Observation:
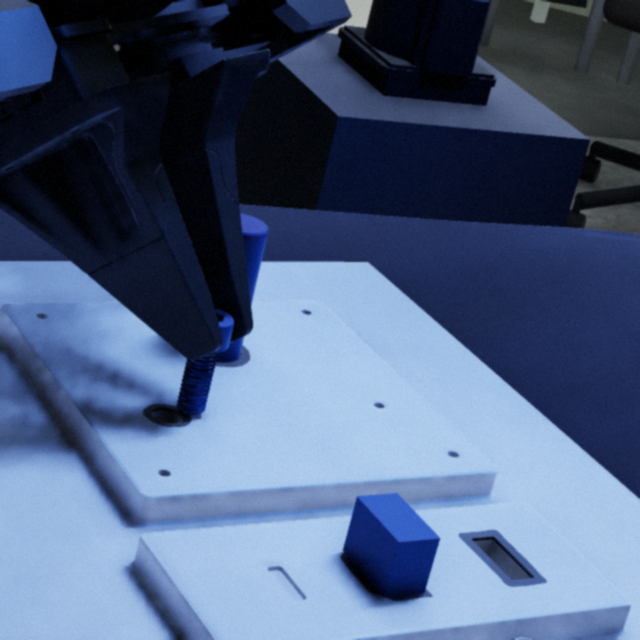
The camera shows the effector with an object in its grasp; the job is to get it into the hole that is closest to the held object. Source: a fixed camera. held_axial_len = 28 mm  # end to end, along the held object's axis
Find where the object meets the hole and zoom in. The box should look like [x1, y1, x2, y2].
[120, 320, 240, 440]
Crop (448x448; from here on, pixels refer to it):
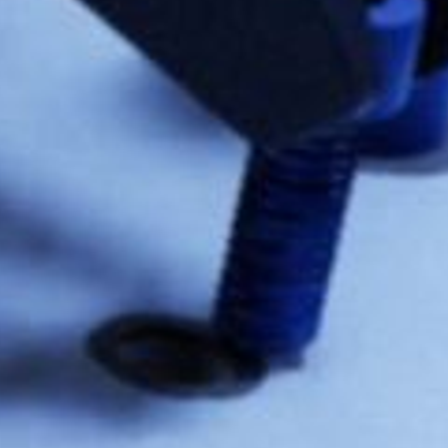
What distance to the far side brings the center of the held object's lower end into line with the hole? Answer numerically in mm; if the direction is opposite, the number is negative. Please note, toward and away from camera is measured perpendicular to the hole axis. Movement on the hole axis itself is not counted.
-4.8
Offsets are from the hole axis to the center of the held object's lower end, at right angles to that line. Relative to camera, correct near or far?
Near
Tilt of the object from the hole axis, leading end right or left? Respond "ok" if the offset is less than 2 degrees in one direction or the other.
ok
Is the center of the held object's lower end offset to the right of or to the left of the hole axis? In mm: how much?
5.8 mm right
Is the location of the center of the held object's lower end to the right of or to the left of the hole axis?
right
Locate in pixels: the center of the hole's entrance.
(177, 355)
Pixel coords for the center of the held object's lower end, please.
(263, 329)
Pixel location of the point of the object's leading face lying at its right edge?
(317, 341)
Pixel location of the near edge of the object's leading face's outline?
(258, 353)
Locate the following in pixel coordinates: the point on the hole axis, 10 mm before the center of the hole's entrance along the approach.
(202, 235)
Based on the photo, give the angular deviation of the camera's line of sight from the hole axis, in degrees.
63
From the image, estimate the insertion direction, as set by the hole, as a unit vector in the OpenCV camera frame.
[-0.22, 0.89, 0.39]
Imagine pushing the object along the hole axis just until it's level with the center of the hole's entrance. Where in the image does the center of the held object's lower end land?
(260, 342)
